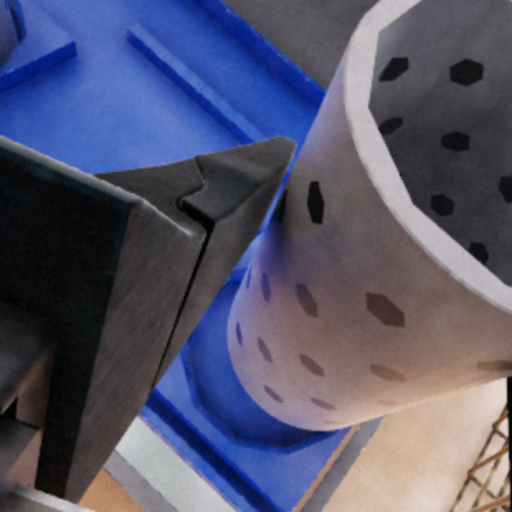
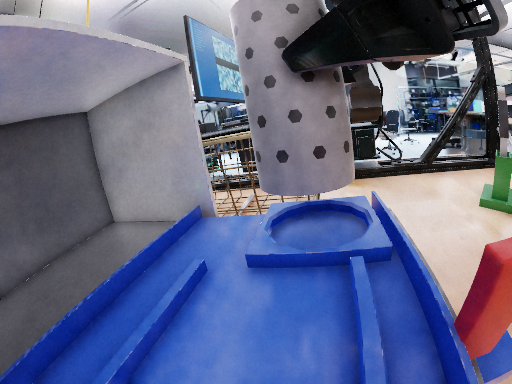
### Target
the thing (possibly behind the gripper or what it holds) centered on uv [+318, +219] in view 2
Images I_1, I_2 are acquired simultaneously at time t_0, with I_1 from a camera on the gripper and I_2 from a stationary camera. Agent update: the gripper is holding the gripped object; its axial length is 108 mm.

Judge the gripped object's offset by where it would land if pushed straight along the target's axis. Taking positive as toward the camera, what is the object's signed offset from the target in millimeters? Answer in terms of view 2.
-5.6 mm
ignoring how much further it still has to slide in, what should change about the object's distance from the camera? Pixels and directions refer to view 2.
make it closer
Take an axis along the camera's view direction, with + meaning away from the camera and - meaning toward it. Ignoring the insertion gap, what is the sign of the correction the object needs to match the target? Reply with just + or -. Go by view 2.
-
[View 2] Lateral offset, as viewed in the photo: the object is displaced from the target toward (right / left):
Left
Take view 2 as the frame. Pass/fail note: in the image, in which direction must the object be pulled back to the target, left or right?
Right
